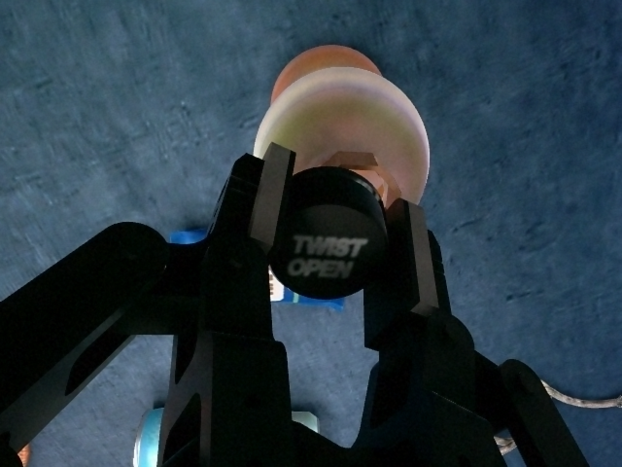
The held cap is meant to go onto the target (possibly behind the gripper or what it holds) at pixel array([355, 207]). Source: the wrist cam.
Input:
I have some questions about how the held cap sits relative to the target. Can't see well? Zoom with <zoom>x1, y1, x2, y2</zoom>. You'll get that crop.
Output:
<zoom>230, 120, 490, 380</zoom>
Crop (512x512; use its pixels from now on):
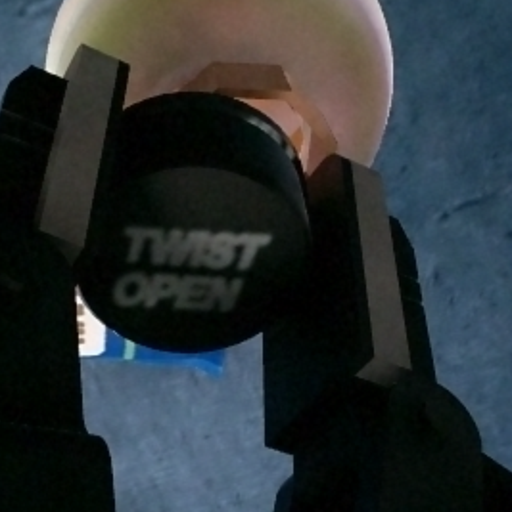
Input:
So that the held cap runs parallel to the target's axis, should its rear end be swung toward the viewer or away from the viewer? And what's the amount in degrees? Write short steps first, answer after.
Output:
Leading end at (188, 196)
10 mm back along its center line: (191, 236)
If it were straight, that would be at (191, 226)
The difference has a component of 10.1 px away from the viewer
At about 6.84 px/mm, that's 10.1 / 6.84 = 1.5 mm
Its rear end leans asin(1.5 / 10) = 9° that way, so its leading end points toward the viewer
Answer: Toward, 9°
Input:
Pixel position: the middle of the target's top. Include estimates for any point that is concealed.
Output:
(247, 172)
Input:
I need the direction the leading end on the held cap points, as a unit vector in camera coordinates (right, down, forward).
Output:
[-0.02, -0.55, 0.83]
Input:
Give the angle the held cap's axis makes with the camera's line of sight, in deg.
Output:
32°
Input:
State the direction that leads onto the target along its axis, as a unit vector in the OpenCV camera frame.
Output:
[-0.02, -0.42, 0.91]
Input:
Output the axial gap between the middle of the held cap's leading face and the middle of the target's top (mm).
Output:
7.5 mm
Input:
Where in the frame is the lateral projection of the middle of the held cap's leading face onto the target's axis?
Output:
(252, 192)
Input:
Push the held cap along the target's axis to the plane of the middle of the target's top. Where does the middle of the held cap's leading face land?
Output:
(186, 176)
